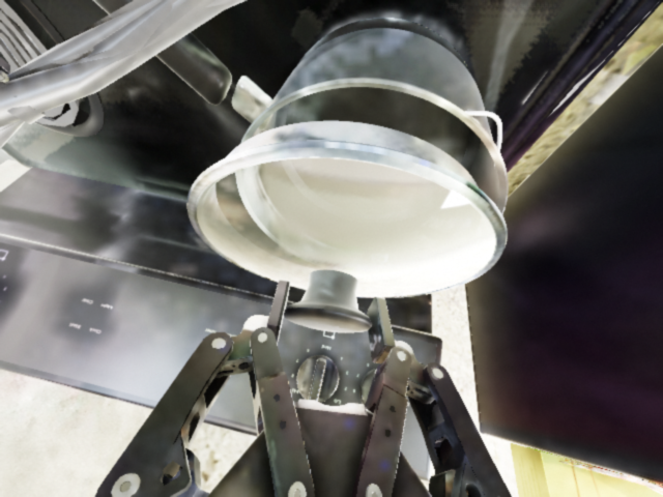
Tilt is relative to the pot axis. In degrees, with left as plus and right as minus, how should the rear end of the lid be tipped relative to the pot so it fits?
+4.5°

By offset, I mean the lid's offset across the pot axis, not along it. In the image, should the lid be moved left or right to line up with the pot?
Right

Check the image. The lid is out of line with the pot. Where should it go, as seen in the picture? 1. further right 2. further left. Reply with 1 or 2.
1

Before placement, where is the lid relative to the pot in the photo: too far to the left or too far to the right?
It's too far to the left.

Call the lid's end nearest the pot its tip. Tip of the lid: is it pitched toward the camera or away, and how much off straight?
Toward, 5.1°
